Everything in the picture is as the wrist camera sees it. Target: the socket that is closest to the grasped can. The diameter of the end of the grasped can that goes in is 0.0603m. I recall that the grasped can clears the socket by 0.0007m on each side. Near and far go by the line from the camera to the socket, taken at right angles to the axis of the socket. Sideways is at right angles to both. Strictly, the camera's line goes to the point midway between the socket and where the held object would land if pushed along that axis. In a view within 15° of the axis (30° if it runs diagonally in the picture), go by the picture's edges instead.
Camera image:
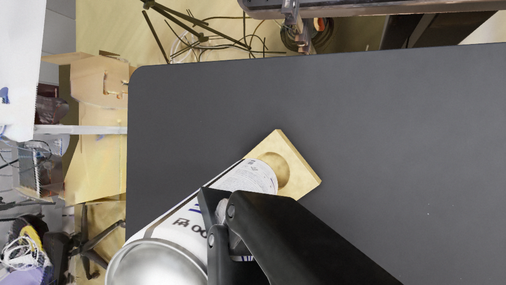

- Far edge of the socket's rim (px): (254, 179)

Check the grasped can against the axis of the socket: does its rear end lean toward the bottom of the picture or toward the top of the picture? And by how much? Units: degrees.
9° down

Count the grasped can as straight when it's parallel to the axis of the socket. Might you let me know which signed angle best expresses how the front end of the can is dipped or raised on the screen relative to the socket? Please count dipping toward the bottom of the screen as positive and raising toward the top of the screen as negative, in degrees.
-9°
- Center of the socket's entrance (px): (270, 171)
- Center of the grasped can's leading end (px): (252, 182)

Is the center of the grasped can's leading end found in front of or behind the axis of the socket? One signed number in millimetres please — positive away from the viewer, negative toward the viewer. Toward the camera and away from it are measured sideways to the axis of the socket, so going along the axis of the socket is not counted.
-10.9

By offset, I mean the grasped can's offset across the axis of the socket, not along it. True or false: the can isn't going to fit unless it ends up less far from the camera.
False
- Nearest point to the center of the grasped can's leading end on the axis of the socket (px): (244, 184)
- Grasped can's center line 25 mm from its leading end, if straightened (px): (242, 187)

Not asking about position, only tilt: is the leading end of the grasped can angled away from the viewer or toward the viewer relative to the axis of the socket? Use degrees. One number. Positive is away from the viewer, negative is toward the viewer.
7

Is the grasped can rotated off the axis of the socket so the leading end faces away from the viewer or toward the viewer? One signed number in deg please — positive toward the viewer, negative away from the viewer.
-7

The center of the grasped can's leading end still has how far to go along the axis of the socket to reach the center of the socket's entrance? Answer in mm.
Can't tell exactly at this size: about 71 to 107 mm. A closer look would settle it.

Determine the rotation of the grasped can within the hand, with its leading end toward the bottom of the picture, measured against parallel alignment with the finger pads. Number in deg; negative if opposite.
-1
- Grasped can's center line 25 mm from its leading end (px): (246, 190)
